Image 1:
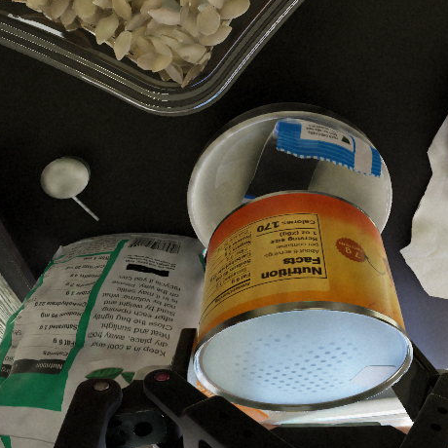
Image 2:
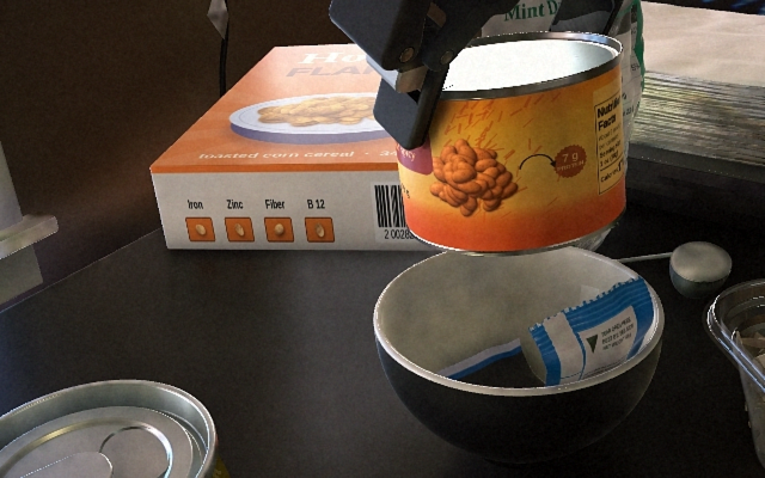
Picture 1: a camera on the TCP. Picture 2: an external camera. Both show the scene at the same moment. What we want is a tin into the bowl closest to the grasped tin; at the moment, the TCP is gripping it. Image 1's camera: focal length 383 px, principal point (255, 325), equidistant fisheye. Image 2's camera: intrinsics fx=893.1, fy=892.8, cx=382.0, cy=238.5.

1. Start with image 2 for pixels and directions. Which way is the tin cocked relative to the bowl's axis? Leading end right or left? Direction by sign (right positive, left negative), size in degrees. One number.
4
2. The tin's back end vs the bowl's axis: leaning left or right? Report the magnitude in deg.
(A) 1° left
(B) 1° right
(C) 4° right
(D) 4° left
D
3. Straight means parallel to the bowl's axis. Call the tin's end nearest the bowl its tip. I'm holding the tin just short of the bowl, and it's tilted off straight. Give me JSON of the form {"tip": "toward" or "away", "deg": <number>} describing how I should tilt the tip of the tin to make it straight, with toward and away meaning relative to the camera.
{"tip": "away", "deg": 3}
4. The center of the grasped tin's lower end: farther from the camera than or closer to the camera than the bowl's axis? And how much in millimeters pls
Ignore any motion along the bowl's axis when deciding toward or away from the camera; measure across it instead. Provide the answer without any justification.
Farther, 0.5 mm
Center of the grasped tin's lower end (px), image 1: (295, 260)
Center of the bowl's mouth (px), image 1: (291, 209)
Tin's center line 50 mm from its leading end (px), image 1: (302, 352)
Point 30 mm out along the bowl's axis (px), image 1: (295, 243)
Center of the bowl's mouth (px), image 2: (515, 305)
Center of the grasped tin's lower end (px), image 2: (513, 210)
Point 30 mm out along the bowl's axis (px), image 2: (513, 240)
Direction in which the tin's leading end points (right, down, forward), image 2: [0.14, 0.91, 0.39]
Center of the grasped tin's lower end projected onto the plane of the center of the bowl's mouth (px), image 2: (515, 304)
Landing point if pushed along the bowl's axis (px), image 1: (290, 209)
